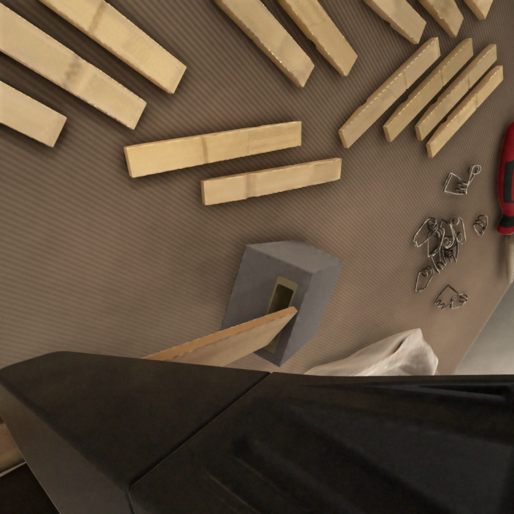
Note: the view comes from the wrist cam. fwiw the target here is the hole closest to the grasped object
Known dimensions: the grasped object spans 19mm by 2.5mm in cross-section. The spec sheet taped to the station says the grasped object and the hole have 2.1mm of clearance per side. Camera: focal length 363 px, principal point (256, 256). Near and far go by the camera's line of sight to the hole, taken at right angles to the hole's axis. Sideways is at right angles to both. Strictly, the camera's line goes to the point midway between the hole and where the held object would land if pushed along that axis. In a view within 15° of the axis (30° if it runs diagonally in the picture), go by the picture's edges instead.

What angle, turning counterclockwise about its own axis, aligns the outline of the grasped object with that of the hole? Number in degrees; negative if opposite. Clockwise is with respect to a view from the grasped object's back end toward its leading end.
21

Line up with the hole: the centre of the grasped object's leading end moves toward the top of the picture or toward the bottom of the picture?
Up

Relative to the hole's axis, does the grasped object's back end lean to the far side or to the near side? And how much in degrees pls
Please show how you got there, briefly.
Leading end at (279, 326)
30 mm back along its center line: (230, 346)
If it were straight, that would be at (239, 351)
The difference has a component of 5.9 px to the far side
At about 2.88 px/mm, that's 5.9 / 2.88 = 2.0 mm
Its back end leans asin(2.0 / 30) = 4° that way, so its leading end points to the near side
So: Far side, 4 degrees

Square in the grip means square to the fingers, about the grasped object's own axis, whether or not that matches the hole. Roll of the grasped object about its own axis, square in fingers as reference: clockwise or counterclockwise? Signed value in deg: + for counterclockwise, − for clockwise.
-22

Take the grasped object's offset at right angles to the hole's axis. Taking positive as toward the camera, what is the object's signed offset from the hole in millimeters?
+0.9 mm

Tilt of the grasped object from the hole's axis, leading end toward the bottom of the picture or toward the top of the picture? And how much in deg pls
Down, 5 degrees

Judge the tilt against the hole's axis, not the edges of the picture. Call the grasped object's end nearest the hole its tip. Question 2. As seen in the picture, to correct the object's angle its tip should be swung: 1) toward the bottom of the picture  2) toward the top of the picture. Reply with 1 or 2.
2

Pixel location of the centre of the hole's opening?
(276, 315)

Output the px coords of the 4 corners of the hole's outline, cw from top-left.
(277, 283), (293, 290), (274, 346), (259, 338)

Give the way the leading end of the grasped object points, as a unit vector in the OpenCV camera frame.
[0.53, -0.04, 0.84]

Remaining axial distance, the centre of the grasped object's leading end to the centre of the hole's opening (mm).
3.5 mm

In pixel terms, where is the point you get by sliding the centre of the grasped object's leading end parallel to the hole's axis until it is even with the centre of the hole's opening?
(283, 323)
